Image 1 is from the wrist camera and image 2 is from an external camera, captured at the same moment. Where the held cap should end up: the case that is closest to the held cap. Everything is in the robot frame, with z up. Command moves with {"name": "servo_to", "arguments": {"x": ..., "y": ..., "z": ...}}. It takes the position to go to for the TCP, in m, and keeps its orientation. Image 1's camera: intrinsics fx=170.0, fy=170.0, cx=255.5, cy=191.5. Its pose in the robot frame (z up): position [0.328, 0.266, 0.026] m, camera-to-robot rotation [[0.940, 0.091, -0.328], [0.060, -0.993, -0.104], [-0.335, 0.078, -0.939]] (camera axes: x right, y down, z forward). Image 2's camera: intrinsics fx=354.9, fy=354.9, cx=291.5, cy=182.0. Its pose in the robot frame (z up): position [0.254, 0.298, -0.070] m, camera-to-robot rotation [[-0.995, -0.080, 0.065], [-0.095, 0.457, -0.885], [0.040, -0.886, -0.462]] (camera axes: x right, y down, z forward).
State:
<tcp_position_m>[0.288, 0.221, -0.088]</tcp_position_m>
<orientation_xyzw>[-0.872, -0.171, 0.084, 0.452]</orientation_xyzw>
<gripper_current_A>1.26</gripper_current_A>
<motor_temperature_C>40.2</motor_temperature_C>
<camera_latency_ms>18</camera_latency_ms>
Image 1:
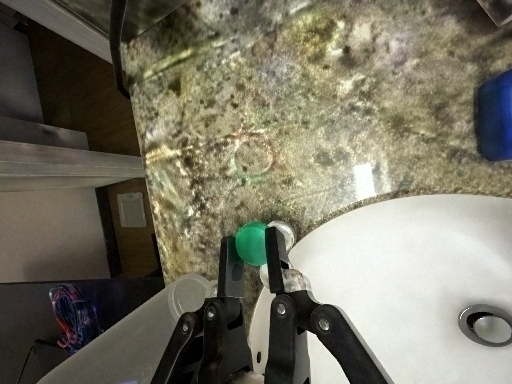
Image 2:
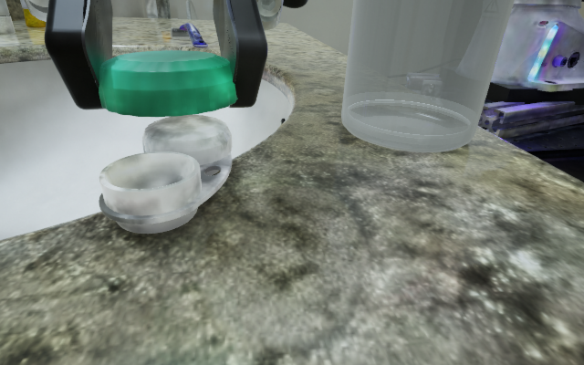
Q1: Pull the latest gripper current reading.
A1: 1.26 A

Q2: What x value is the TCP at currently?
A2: 0.288

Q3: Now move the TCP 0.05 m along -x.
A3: {"name": "servo_to", "arguments": {"x": 0.238, "y": 0.221, "z": -0.088}}

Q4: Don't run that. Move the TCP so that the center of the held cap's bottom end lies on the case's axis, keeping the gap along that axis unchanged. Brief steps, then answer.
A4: Now at [0.288, 0.221, -0.088]
Move by [0.011, -0.004, 0.000]
x: 0.288 + 0.011 = 0.299
y: 0.221 - 0.004 = 0.217
z: -0.088 + 0.000 = -0.088
Answer: {"name": "servo_to", "arguments": {"x": 0.299, "y": 0.217, "z": -0.088}}
